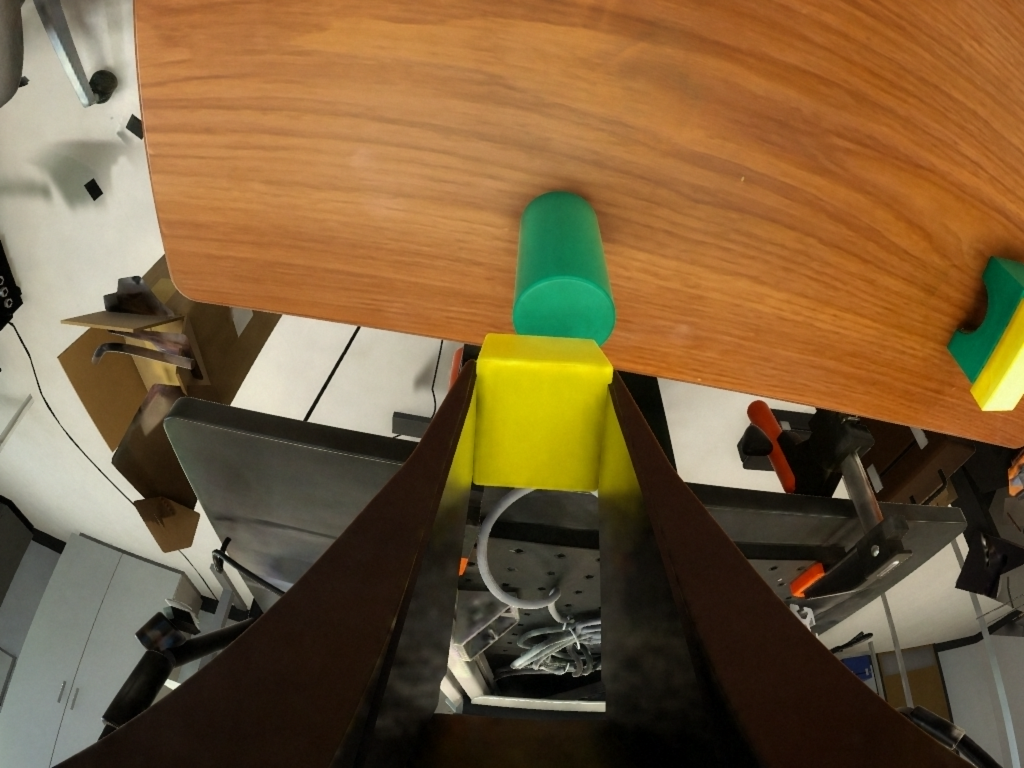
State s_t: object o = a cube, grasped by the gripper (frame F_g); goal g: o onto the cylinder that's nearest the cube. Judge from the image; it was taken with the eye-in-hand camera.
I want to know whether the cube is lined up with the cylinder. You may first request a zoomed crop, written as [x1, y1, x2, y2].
[330, 120, 740, 530]
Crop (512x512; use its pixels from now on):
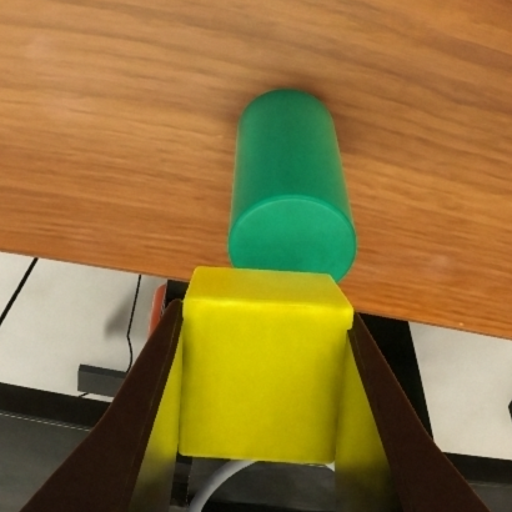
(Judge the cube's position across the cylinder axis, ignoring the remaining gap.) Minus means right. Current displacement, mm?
8 mm
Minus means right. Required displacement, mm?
-8 mm
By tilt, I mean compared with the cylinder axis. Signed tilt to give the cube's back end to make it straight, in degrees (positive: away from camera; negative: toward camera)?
+27°
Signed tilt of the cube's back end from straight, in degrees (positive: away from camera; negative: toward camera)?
-27°
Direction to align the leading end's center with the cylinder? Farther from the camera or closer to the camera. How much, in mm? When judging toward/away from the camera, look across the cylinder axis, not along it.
closer, 10 mm
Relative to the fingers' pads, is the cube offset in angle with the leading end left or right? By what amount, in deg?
0°
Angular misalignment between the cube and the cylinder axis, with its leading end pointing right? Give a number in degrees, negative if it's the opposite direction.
-2
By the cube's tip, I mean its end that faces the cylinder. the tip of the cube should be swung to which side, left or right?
right
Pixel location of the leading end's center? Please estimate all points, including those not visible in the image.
(258, 337)
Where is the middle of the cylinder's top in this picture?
(292, 250)
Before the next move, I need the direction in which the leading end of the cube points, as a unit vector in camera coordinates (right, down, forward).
[0.03, -0.29, 0.96]
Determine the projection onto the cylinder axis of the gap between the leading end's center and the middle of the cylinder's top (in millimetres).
18 mm
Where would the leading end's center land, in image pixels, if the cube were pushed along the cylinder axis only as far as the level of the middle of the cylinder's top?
(259, 283)
